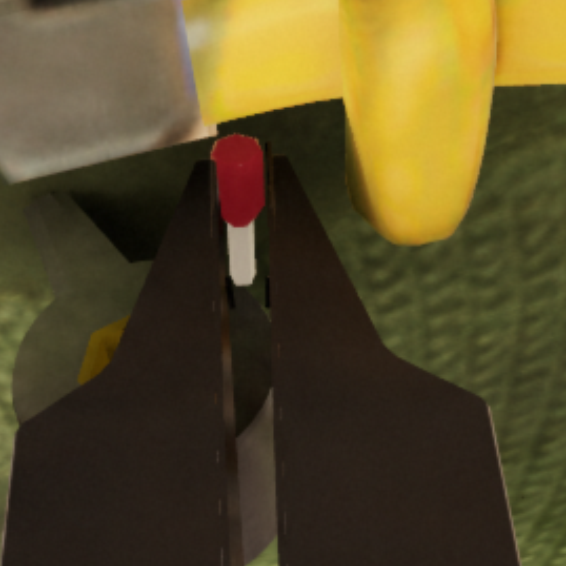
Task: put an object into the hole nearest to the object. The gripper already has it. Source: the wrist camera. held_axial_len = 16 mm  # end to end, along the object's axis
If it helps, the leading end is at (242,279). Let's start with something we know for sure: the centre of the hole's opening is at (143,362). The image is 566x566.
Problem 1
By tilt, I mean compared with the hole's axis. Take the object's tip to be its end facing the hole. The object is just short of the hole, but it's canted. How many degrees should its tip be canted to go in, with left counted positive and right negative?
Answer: -4.6°
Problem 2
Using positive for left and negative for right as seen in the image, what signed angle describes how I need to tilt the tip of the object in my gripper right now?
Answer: -4.6°
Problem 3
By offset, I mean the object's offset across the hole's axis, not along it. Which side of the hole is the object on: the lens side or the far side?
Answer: the far side
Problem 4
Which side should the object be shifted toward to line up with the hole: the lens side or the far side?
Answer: the lens side
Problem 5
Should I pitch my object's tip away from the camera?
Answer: Yes.
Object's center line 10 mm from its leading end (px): (238,198)
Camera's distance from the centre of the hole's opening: 10.5 cm
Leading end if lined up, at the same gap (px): (140,352)
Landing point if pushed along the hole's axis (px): (244,289)
